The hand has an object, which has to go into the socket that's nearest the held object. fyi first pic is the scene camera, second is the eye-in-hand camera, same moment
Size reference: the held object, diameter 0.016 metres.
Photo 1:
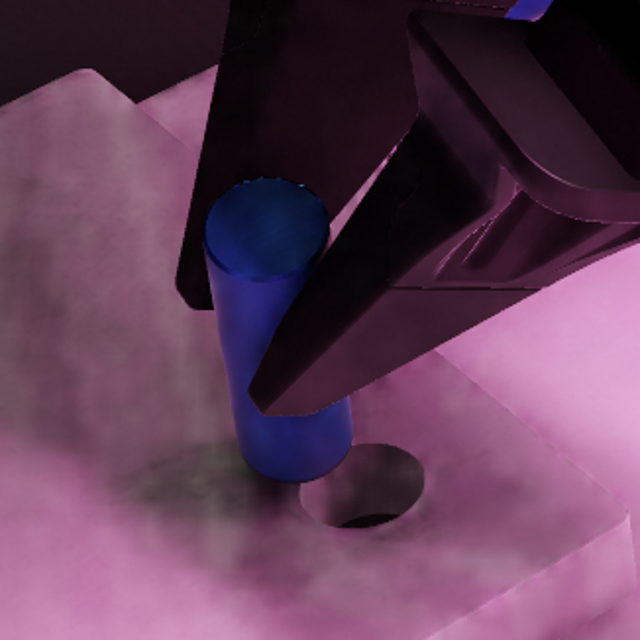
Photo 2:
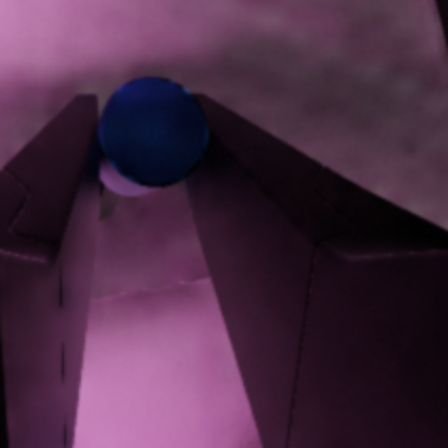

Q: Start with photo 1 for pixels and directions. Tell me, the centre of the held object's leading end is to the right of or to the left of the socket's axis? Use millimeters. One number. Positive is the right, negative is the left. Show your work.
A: Leading end at [295, 435], socket at [361, 484]
Gap along the axis ≈ 6.4 mm
Pushed straight in, it lands at [302, 470]
Its miss has a component of 55.4 px to the left
Scale that way ≈ 7.23 px/mm
Offset = 55.4 / 7.23 = 7.7 mm
=> -7.7
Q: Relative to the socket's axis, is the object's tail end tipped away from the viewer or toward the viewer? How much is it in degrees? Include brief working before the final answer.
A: If it were straight, the object would be seen about 50° from end-on
It's seen about 32° from end-on
Its tail end leans 50 - 32 = 18° toward the viewer, so its leading end points away from the viewer
=> toward, 18°
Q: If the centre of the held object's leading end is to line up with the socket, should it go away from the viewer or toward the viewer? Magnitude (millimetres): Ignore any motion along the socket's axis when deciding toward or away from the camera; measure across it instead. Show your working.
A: Photo 1: leading end at [295, 435], socket at [361, 484]
Photo 2: leading end at [129, 159], socket at [88, 182]
Let g be the gap along the axis, d the offset away from photo 1's camera, and s the offset to the right in photo 1
s ≈ -7.7 mm
In photo 1 it looks 8.3 mm out along the axis: 0.75 g + 0.66 d + 0.01 s = 8.3
In photo 2 it looks 8.9 mm out along the axis: 0.3 g + 0.92 d - 0.26 s = 8.9
Solving: g = 6.4 mm, d = 5.4 mm
=> toward, 5.4 mm
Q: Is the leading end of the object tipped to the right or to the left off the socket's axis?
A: left
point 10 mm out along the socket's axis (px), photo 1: [351, 430]
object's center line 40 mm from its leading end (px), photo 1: [271, 270]
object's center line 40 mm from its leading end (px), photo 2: [147, 137]
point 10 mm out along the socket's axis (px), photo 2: [102, 184]
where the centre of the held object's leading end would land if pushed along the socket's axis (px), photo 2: [119, 159]
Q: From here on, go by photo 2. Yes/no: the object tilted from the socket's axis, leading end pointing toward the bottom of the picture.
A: yes
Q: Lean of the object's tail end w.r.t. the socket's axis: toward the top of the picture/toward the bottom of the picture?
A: up
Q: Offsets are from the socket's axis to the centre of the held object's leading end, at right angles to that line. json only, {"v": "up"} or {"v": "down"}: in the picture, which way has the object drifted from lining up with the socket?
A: {"v": "up"}
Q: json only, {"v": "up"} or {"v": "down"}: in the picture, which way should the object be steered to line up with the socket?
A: {"v": "down"}
